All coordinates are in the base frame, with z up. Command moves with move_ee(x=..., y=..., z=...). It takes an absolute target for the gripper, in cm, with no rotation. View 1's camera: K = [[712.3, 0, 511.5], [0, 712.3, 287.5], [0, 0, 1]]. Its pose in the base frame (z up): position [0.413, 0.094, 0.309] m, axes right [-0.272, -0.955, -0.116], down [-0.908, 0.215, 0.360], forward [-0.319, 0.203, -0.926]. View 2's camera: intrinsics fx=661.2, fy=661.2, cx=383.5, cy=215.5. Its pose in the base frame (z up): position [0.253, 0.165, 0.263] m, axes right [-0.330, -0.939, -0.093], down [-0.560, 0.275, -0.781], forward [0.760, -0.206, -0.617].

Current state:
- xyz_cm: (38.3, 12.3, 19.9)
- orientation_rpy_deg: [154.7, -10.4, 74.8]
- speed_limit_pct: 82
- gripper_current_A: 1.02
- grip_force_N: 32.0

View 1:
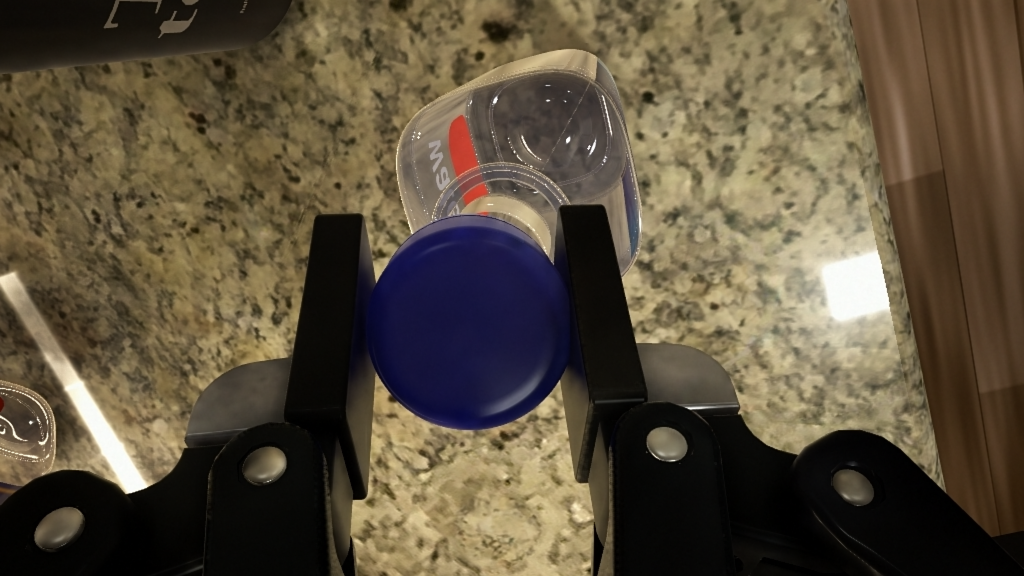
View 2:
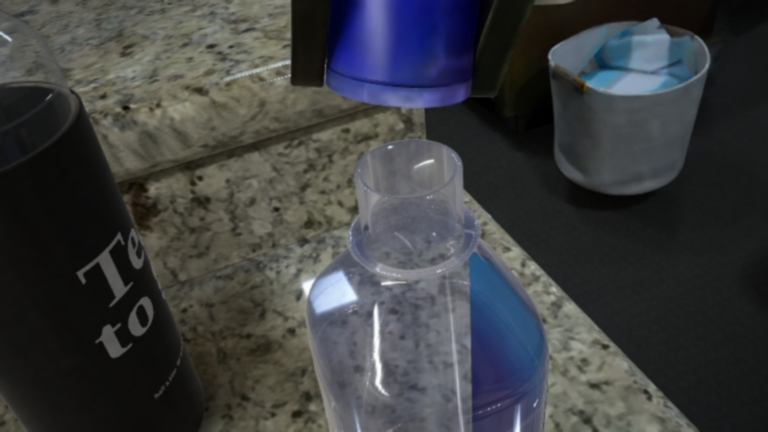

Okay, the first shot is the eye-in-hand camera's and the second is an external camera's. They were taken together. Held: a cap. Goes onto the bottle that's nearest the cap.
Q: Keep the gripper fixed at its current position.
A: move_ee(x=38.3, y=12.3, z=19.9)
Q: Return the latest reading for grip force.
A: 32.0 N
